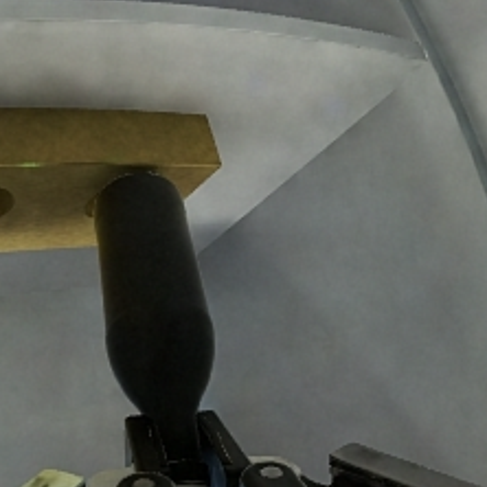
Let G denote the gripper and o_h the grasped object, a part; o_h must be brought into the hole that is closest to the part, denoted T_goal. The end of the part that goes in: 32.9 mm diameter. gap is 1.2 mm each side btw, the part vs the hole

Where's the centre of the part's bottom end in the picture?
(137, 205)

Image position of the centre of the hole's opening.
(127, 201)

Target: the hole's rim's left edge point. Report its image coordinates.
(83, 212)

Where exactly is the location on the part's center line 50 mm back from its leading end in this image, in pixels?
(157, 316)

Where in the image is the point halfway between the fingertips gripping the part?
(169, 443)

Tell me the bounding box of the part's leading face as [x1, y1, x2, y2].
[93, 170, 181, 237]

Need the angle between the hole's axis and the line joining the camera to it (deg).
68 degrees

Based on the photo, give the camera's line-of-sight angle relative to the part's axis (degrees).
42 degrees

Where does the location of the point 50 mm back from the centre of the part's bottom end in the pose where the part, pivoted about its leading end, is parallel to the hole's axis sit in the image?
(168, 343)

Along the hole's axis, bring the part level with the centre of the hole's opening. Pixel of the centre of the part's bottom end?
(131, 179)

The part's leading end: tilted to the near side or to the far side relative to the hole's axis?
Far side

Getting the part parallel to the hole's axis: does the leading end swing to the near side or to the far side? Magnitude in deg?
Near side, 27 degrees

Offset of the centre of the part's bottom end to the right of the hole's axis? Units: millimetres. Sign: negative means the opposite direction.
3.4

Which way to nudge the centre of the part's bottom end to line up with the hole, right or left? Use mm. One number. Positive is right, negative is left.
-3.4

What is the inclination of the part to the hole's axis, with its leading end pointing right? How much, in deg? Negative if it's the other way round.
2

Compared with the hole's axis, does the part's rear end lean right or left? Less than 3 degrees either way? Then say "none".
none

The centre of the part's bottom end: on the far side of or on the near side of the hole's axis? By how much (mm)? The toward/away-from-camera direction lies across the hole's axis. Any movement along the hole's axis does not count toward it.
Can't tell exactly from this view: probably between 22.0 mm to the near side and 11.0 mm to the near side. I'd look again from closer, or from another side.
